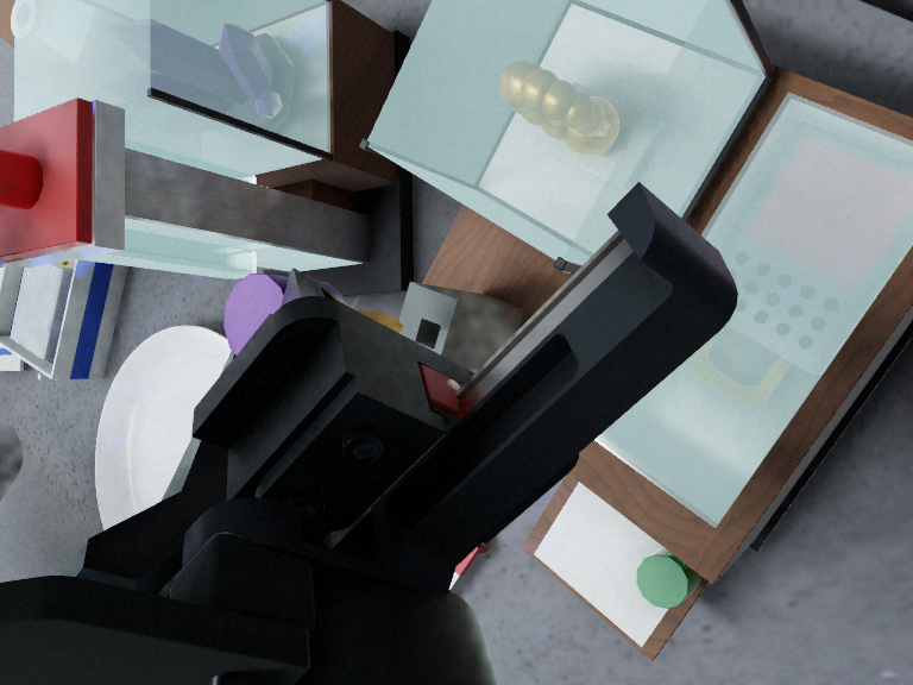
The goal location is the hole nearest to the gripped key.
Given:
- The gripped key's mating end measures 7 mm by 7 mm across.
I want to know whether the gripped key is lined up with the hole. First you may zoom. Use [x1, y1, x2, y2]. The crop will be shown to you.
[360, 300, 480, 420]
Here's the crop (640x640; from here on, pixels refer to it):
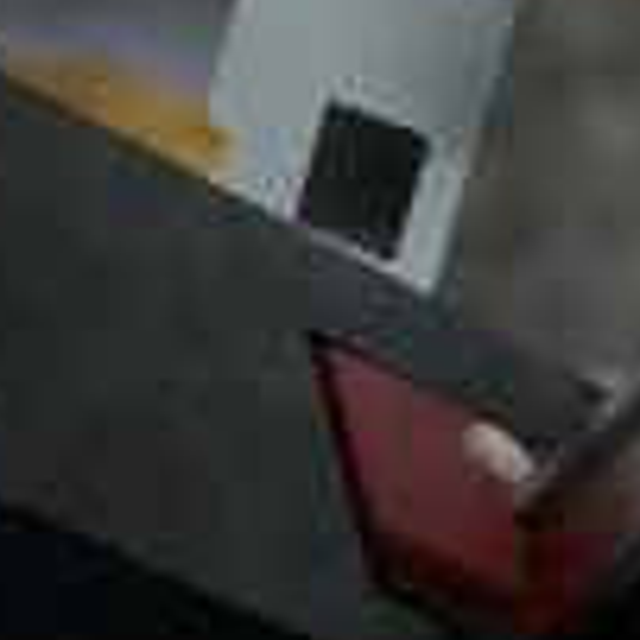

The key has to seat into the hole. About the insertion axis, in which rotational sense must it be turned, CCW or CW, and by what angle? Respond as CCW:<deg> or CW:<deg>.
CCW:17

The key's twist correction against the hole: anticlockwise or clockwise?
The twist correction is anticlockwise.

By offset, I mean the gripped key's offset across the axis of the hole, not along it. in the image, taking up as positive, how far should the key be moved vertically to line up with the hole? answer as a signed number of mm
-0.7 mm

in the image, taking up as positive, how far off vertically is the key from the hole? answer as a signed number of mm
+0.7 mm

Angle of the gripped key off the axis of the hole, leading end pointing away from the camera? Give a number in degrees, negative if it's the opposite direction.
0

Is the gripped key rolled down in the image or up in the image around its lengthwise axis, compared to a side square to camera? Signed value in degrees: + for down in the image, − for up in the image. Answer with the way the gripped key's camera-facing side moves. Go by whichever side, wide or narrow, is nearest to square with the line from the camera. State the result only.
+31

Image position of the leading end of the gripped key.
[192, 156]

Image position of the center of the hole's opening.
[360, 180]

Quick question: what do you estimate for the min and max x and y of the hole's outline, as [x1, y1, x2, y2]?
[291, 98, 431, 264]

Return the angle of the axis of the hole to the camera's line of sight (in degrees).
34

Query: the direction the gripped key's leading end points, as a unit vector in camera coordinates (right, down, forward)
[0.53, 0.03, 0.85]

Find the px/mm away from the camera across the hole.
13.4

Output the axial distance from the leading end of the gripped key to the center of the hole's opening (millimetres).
17.0

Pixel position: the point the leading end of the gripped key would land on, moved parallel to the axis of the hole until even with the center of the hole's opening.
[358, 169]

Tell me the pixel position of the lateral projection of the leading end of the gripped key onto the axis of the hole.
[194, 168]
